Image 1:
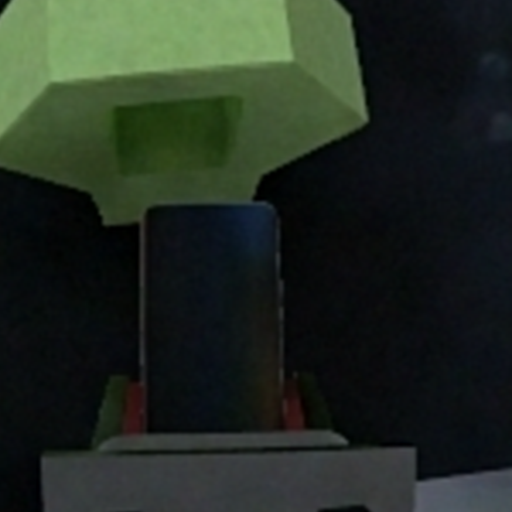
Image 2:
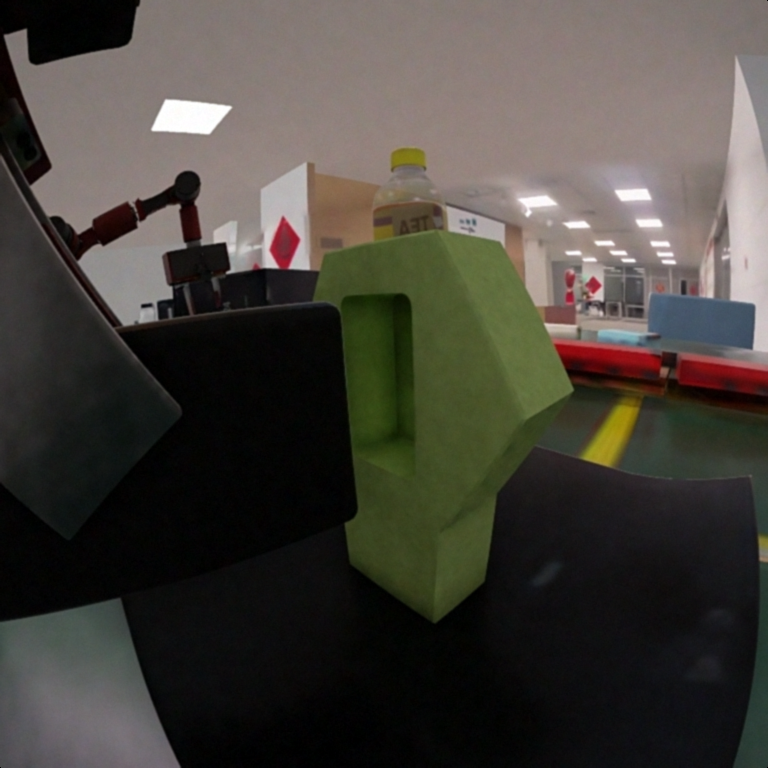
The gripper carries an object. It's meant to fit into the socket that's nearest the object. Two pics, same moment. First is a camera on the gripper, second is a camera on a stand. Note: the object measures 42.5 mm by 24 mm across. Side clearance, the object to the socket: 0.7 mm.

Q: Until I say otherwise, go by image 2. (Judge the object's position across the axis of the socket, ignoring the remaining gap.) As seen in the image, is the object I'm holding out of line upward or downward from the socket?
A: downward
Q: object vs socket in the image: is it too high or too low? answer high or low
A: low
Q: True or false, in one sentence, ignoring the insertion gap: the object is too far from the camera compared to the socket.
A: False, it is not too far from the camera.
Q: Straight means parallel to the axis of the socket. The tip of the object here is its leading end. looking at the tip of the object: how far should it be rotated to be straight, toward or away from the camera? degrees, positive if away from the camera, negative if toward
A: +5°
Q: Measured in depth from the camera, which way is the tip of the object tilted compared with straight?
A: Toward the camera
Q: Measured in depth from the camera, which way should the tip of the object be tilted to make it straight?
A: Away from the camera
